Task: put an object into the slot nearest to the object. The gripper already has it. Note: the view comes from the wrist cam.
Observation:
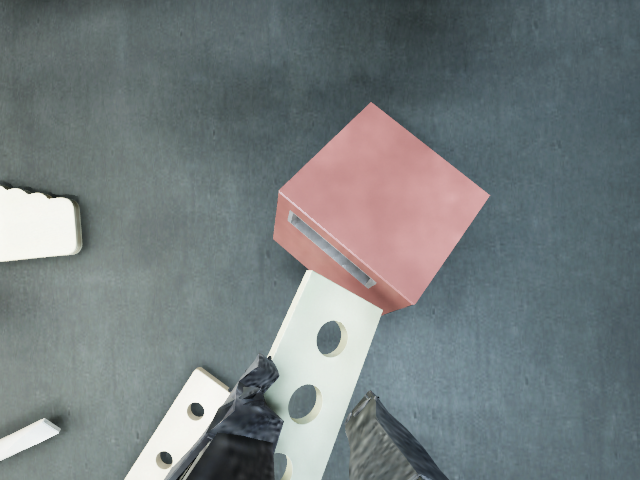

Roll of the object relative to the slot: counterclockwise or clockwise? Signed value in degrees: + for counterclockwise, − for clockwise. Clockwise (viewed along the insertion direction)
-23
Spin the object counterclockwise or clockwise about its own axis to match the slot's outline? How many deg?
Counterclockwise, 23 deg
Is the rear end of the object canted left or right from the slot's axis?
Right
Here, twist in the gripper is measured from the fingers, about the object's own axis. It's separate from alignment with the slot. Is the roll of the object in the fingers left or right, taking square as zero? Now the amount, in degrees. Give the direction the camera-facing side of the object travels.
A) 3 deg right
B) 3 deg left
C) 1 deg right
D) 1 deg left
A
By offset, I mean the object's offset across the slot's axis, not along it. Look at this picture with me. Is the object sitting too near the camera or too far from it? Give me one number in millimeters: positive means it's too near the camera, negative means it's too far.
+3.8 mm
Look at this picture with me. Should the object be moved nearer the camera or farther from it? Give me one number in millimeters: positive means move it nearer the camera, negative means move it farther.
-3.8 mm
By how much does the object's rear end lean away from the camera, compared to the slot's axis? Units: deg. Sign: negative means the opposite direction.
6
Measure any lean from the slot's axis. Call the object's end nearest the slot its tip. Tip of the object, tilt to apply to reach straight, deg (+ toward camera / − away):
-6°
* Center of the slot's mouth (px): [329, 250]
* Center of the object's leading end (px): [346, 290]
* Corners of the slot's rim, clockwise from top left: [293, 212], [373, 280], [365, 285], [290, 222]
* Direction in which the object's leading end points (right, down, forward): [0.40, -0.88, 0.27]
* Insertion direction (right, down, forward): [0.63, -0.69, 0.36]
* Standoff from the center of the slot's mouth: 8.5 mm
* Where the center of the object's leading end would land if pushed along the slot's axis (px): [361, 271]
